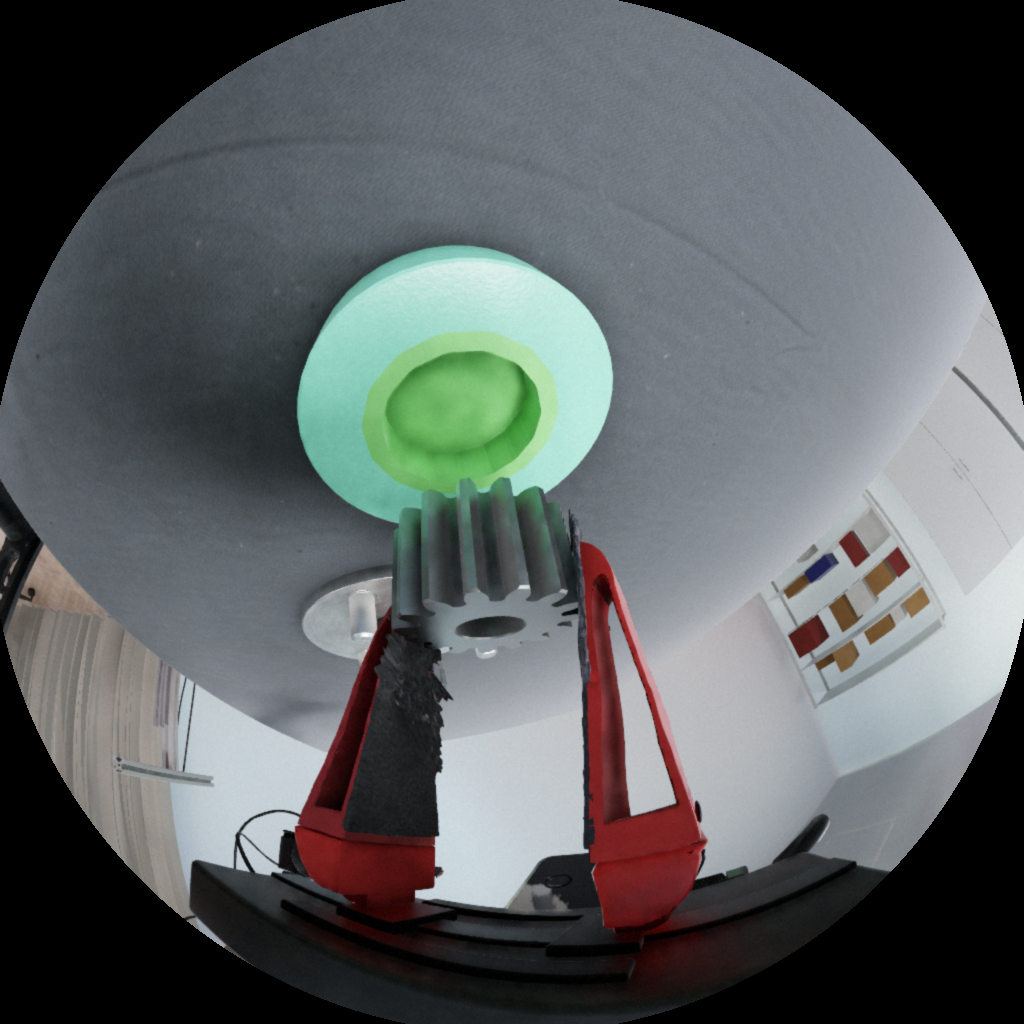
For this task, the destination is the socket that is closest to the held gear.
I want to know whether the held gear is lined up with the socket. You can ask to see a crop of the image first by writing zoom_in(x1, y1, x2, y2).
zoom_in(260, 180, 680, 600)
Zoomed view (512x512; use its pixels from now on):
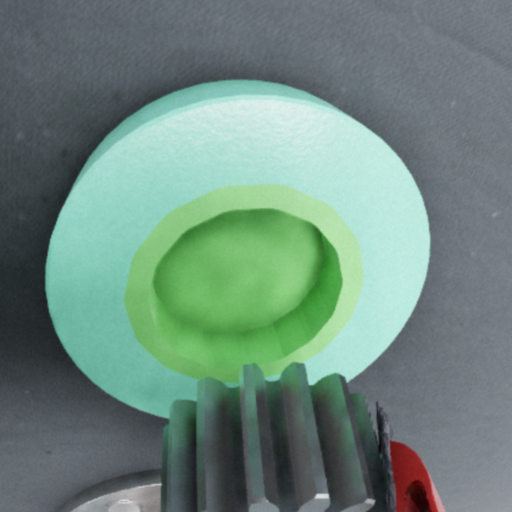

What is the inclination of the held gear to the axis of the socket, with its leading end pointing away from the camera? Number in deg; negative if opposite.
-2

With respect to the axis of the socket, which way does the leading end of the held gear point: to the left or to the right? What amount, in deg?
8 degrees right

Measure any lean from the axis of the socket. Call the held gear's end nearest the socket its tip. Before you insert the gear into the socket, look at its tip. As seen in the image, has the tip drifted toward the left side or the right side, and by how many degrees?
The right side, 8 degrees

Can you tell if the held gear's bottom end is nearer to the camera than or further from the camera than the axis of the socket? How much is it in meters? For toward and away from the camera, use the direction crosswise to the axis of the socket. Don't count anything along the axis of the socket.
0.011 m further

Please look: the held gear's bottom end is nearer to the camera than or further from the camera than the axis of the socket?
Further

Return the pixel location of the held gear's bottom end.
[267, 429]

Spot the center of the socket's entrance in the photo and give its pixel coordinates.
[248, 298]

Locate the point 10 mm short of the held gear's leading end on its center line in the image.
[272, 472]

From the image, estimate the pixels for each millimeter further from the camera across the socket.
3.4

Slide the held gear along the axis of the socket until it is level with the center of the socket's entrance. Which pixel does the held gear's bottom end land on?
[243, 336]

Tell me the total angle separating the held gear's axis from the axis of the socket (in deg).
8
